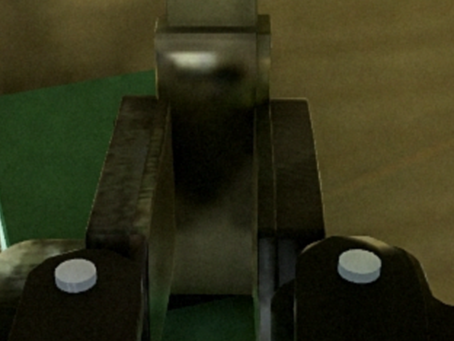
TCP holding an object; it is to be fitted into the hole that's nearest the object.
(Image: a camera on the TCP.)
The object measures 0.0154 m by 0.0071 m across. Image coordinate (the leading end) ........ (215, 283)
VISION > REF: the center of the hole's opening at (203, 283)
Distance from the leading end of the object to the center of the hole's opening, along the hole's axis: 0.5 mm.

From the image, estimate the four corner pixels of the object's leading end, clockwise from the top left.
(167, 268), (264, 269), (265, 298), (164, 297)
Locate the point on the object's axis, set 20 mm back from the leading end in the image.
(214, 174)
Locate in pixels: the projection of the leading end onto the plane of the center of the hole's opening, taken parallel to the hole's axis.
(215, 285)
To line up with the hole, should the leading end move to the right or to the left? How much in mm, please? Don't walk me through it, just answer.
1.8 mm left
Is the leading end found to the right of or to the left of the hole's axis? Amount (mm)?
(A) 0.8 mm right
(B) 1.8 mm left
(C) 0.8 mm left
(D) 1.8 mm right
D
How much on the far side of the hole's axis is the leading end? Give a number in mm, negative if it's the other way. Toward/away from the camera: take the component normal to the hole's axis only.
-0.5
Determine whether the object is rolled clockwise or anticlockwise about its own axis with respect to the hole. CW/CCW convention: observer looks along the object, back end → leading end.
clockwise
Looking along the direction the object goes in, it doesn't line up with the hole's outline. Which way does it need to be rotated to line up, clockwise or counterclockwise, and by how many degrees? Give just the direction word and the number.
counterclockwise 19
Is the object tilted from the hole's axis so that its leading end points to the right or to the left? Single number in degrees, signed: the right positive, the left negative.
0
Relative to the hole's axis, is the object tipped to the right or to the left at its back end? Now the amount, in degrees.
0 deg
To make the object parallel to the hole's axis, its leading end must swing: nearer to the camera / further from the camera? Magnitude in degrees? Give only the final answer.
7 deg further
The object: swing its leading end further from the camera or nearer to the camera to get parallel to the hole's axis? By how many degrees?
7 deg further
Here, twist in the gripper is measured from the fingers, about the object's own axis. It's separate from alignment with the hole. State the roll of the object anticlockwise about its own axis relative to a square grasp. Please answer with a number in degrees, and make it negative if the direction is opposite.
-1
